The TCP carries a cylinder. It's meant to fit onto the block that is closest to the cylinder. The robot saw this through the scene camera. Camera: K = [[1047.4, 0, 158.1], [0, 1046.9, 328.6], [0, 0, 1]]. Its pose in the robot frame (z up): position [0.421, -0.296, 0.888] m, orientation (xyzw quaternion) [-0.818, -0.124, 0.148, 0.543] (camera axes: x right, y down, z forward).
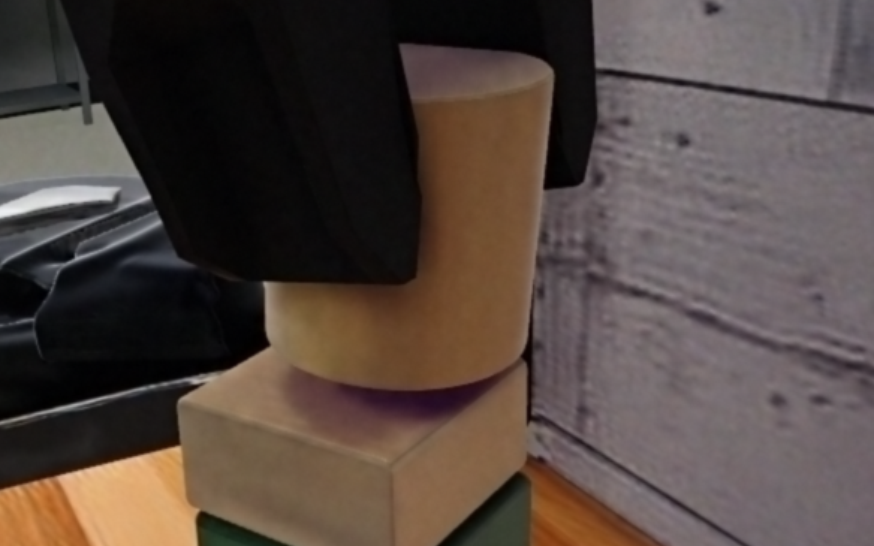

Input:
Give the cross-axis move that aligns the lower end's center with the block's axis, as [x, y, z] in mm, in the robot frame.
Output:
[-4.5, -2.6, 0.0]
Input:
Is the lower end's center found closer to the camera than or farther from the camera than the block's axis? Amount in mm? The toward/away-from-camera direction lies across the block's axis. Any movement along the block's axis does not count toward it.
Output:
1.6 mm farther
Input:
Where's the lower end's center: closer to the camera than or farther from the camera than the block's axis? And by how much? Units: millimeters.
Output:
1.6 mm farther
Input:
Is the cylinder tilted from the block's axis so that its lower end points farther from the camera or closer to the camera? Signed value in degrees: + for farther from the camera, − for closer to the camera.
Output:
2.4
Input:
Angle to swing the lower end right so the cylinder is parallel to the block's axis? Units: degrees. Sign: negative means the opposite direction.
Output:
3.5
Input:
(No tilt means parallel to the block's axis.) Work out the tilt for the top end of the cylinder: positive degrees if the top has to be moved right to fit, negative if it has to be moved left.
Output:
-3.5°
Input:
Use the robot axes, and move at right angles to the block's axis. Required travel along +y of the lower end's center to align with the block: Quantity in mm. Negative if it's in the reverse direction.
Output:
-2.6
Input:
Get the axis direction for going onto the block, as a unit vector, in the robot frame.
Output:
[0.00, 0.00, -1.00]
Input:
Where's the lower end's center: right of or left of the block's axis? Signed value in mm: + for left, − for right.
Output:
-4.9
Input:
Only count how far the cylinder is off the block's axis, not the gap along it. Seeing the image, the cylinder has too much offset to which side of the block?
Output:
The right
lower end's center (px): (392, 332)
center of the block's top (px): (350, 376)
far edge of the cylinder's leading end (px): (389, 284)
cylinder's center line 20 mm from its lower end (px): (400, 162)
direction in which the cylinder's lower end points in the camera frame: [0.05, 0.91, 0.42]
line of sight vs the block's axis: 65.1°
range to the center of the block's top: 12.3 cm
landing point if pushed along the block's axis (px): (393, 369)
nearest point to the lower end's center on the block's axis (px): (349, 339)
